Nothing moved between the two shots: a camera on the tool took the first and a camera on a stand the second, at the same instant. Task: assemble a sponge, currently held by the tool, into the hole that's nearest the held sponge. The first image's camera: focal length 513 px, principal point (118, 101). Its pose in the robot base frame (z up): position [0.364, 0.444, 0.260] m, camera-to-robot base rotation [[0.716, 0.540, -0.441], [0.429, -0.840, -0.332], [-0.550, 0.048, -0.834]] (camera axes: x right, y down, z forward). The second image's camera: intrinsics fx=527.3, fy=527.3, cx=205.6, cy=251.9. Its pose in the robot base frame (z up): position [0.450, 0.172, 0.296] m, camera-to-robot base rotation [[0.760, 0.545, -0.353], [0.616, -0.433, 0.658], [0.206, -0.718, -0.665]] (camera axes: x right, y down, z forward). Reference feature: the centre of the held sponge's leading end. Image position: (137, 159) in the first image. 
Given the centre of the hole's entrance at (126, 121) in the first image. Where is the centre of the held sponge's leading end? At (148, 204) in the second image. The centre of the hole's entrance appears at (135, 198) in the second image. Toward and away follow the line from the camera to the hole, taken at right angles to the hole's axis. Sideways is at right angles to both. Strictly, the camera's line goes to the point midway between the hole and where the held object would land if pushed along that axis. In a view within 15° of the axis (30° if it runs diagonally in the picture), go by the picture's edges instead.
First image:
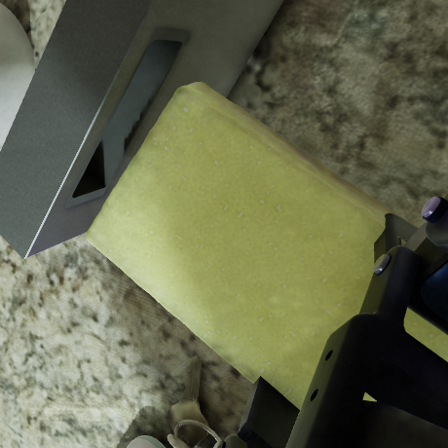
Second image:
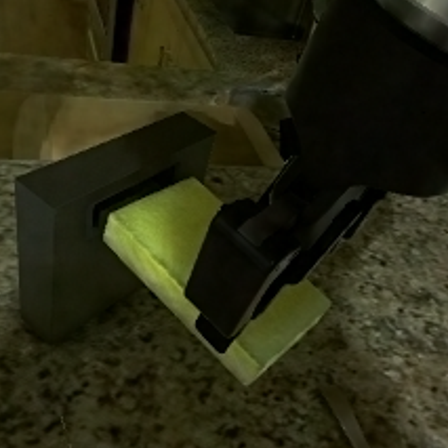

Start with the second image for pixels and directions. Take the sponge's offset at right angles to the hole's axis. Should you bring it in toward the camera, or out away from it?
Out away from it
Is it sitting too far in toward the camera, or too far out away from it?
Too far in toward the camera
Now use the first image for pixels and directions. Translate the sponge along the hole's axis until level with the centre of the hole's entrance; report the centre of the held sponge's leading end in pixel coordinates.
(108, 135)
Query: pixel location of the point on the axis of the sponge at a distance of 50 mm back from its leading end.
(254, 249)
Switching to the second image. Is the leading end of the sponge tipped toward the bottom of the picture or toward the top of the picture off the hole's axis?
up
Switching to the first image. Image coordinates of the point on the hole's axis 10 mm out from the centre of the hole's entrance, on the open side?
(145, 136)
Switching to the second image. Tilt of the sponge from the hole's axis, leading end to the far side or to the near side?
near side
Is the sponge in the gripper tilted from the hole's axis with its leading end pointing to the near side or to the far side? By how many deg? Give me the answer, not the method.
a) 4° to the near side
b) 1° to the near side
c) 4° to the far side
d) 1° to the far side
a
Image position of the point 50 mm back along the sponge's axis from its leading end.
(206, 261)
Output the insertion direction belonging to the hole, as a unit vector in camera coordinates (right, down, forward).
[-0.76, -0.54, 0.35]
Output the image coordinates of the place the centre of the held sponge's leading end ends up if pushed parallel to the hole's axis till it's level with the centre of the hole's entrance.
(130, 192)
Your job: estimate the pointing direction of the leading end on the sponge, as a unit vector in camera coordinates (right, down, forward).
[-0.69, -0.66, 0.29]
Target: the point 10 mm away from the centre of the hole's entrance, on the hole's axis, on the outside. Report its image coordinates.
(147, 206)
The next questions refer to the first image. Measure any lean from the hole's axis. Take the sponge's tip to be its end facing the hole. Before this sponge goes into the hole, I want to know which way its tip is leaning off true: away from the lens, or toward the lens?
Toward the lens
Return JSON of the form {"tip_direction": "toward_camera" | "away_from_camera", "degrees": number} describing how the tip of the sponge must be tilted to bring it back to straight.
{"tip_direction": "away_from_camera", "degrees": 9}
